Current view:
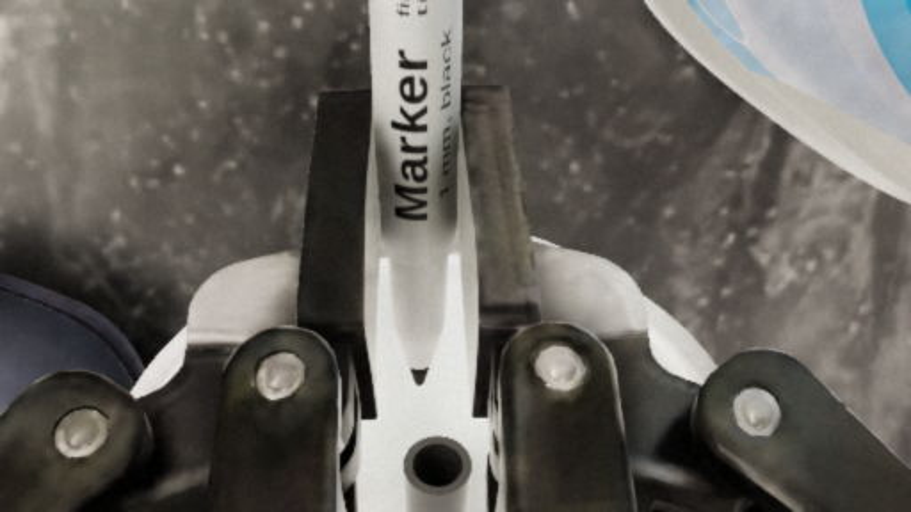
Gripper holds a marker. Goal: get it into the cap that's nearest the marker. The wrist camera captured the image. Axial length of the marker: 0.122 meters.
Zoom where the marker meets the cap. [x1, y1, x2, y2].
[270, 222, 560, 512]
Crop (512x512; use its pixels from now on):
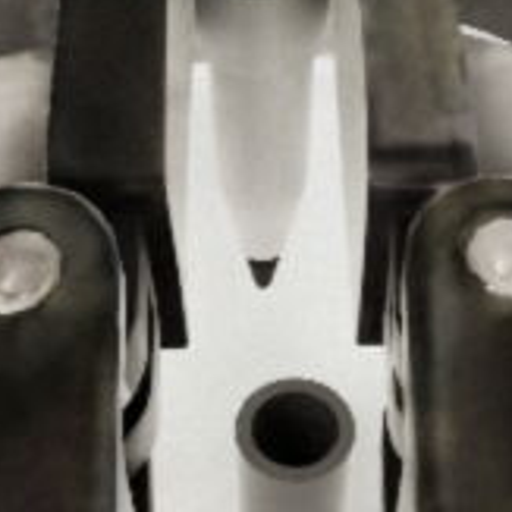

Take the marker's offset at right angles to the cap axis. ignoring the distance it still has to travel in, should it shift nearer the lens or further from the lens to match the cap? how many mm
further from the lens, 2.1 mm

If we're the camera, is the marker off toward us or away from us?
toward us

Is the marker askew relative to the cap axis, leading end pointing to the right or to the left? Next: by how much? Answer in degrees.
Right, 1°

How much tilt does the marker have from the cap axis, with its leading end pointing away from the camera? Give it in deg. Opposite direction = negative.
1

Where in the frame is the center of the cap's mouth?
(295, 429)

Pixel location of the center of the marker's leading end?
(263, 285)

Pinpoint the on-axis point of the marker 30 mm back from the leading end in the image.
(261, 71)

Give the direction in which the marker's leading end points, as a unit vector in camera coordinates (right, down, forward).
[-0.02, 0.68, 0.74]

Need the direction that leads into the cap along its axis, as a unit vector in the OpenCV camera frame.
[-0.03, 0.69, 0.72]

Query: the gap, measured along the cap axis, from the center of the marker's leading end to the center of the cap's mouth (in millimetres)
28.3 mm

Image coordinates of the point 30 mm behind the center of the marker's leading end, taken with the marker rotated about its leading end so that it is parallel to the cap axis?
(264, 66)

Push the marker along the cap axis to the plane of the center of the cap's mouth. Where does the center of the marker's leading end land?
(262, 446)

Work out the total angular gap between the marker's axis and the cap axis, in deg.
1°
